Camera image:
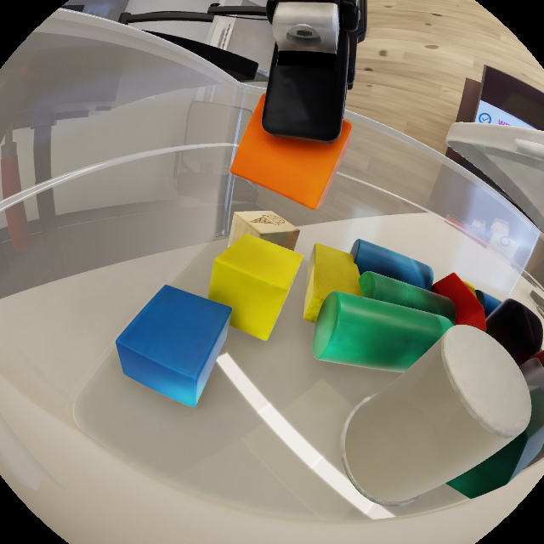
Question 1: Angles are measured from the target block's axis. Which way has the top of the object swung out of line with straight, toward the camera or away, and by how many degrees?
Away from the camera, 7.5°

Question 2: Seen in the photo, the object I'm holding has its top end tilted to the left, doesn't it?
No

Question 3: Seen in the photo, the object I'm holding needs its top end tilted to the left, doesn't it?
Yes
